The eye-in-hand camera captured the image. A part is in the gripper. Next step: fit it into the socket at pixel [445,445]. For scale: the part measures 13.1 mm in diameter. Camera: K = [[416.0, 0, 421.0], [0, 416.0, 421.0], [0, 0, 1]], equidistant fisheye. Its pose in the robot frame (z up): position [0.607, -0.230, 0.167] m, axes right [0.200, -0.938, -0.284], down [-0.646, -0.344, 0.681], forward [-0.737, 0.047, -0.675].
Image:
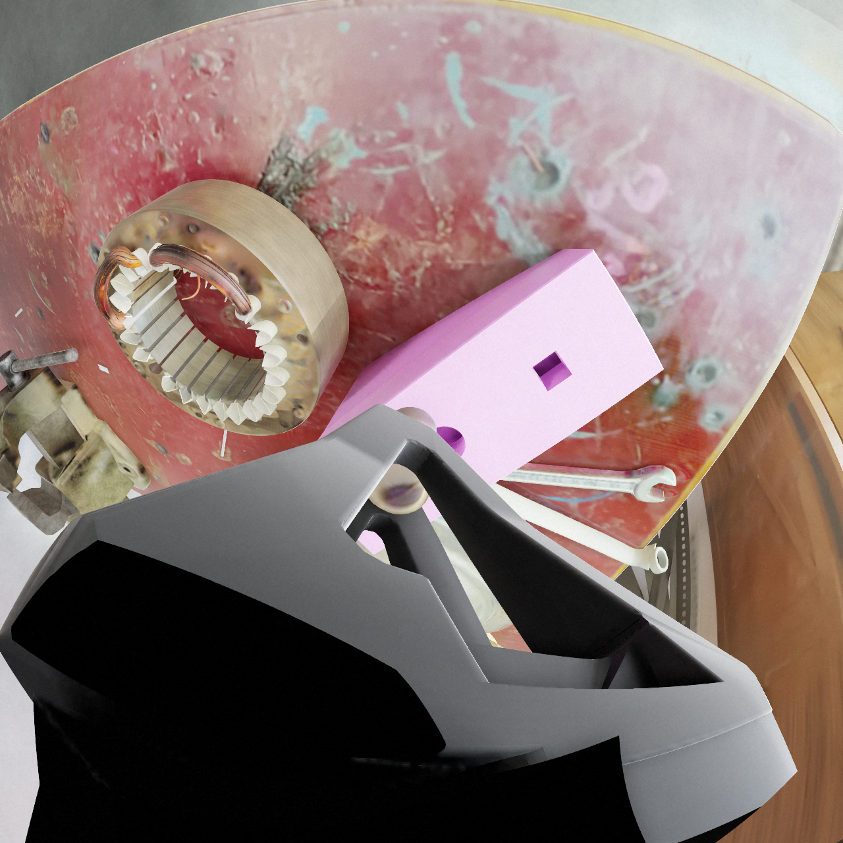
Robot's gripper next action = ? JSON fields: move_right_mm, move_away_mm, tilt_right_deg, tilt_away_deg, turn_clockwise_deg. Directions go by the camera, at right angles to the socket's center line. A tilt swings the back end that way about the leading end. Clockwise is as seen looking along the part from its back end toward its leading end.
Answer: {"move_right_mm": 10.7, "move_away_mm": 20.2, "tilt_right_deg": -1, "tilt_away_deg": 0, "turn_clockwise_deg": 0}
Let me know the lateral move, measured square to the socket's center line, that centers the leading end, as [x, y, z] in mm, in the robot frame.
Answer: [-17.3, -13.6, 6.3]
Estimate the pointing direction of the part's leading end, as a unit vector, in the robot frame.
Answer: [-0.40, 0.11, -0.91]
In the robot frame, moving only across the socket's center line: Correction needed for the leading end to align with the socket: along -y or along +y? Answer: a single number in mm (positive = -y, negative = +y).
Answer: 14
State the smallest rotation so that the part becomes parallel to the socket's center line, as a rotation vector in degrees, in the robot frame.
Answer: [-1, 0, 0]
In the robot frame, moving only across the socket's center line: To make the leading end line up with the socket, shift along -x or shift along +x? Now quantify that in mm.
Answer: 17 mm -x
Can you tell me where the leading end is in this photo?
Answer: (410, 430)
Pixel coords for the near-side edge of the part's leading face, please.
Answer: (414, 406)
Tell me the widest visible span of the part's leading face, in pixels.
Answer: 52
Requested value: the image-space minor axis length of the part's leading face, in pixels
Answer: 46
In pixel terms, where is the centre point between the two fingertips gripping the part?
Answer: (390, 449)
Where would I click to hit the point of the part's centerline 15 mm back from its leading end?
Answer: (404, 458)
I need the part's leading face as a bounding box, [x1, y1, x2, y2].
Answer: [385, 406, 436, 452]
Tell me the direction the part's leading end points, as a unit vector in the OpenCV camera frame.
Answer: [0.08, -0.40, 0.91]
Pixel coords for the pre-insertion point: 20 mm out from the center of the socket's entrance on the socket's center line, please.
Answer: (442, 473)
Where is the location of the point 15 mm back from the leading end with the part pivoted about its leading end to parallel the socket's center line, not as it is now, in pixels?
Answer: (402, 458)
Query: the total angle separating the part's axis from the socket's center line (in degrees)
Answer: 1.2
